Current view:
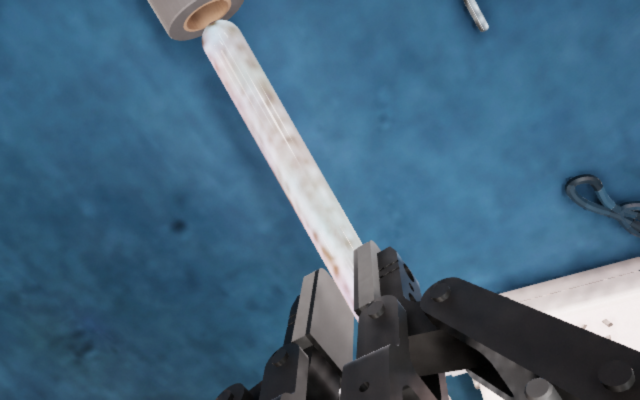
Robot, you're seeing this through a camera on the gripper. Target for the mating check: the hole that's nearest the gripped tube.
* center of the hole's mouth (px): (207, 15)
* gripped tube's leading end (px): (212, 24)
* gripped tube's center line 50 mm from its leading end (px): (279, 140)
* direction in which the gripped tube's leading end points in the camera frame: [-0.49, -0.87, 0.06]
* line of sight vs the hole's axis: 69°
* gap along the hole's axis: 2.6 mm
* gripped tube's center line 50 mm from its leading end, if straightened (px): (283, 140)
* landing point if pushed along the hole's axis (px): (209, 17)
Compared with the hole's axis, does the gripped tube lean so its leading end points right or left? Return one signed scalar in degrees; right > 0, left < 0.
1
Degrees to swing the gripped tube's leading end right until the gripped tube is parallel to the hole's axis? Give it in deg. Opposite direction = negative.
-1
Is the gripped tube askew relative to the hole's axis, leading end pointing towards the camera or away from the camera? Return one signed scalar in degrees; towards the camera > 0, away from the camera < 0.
-4
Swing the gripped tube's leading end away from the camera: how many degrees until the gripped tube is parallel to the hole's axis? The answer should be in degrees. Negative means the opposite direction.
-4
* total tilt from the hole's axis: 5°
